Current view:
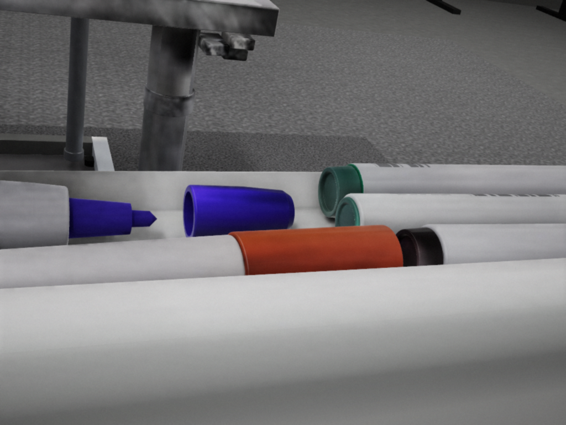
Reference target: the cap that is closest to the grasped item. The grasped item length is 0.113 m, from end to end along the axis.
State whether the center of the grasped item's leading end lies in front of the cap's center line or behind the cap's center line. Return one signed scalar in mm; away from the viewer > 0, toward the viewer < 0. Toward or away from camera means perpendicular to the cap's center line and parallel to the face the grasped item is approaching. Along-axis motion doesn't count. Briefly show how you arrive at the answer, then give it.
Leading end at (157, 218), cap at (188, 213)
Gap along the axis ≈ 8.6 mm
Pushed straight in, it lands at (190, 218)
Its miss has a component of 1.7 px toward the viewer
Scale that way ≈ 0.84 px/mm
Offset = 1.7 / 0.84 = 2.0 mm
So: -2.0
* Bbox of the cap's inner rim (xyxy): [183, 191, 193, 236]
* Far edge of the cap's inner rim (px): (183, 213)
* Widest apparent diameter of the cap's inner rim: 45 px
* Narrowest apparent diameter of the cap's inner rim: 10 px
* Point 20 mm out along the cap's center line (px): (110, 215)
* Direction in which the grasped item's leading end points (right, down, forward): [0.93, 0.01, 0.38]
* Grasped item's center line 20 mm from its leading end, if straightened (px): (75, 220)
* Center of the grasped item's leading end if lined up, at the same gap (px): (155, 214)
